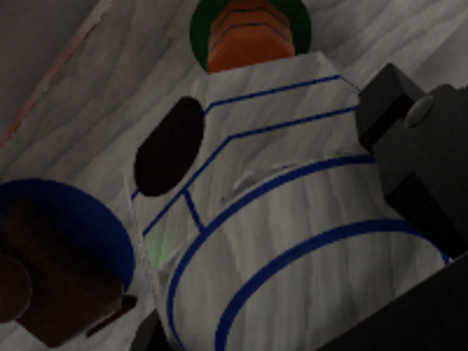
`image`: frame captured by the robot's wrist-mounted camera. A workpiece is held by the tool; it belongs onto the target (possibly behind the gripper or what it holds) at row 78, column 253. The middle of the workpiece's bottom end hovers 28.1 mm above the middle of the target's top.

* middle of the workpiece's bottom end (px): [264, 177]
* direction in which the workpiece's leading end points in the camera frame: [-0.35, -0.55, 0.76]
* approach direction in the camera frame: [-0.06, -0.43, 0.90]
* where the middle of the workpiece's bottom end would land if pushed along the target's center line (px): [258, 91]
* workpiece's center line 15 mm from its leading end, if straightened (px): [268, 242]

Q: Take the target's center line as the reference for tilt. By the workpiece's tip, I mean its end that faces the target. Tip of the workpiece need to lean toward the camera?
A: No

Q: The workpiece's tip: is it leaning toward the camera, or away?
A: toward

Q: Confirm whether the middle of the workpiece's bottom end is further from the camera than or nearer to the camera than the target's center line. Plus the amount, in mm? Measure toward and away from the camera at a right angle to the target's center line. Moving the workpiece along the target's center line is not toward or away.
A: 2.5 mm further

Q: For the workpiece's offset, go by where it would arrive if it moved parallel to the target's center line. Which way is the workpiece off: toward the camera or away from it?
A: Away from the camera, 2.5 mm.
